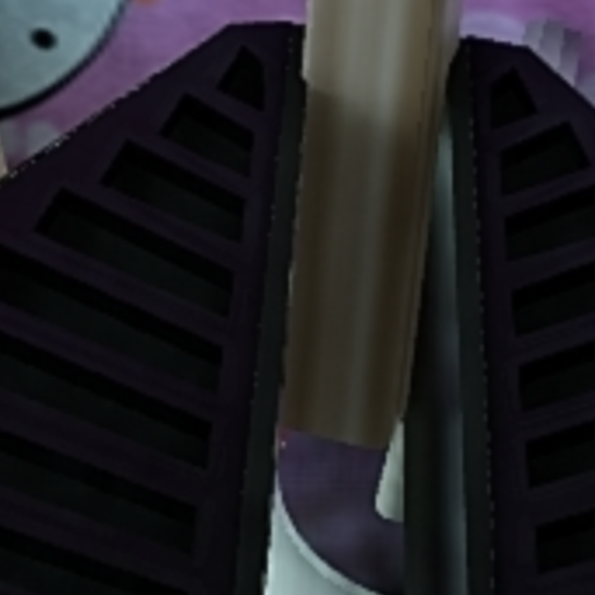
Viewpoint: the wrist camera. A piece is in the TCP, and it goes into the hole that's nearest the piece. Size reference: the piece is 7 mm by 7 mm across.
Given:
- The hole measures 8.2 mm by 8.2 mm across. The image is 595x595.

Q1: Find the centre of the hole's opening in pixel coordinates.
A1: (454, 478)
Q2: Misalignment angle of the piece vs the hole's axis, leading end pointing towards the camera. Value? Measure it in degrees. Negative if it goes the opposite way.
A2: -0.4
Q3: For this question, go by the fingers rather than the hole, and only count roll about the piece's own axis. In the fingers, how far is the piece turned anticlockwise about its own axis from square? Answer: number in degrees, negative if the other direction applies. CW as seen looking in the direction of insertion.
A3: -14.4
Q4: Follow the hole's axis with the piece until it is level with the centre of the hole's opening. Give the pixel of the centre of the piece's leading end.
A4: (341, 453)
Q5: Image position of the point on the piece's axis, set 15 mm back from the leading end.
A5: (364, 223)
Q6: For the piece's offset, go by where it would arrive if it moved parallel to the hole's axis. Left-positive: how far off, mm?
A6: 7 mm
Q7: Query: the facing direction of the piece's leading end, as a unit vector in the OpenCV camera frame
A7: [-0.13, 0.81, 0.57]
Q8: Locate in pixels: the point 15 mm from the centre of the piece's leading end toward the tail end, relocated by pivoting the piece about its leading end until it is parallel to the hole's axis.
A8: (365, 222)
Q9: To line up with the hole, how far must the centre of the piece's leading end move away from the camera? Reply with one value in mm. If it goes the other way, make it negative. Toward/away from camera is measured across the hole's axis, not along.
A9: -1
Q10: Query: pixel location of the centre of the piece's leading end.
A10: (344, 424)
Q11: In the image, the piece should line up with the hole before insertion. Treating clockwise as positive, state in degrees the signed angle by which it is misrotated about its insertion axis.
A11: +4.8°
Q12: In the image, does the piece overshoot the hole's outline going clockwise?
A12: Yes.
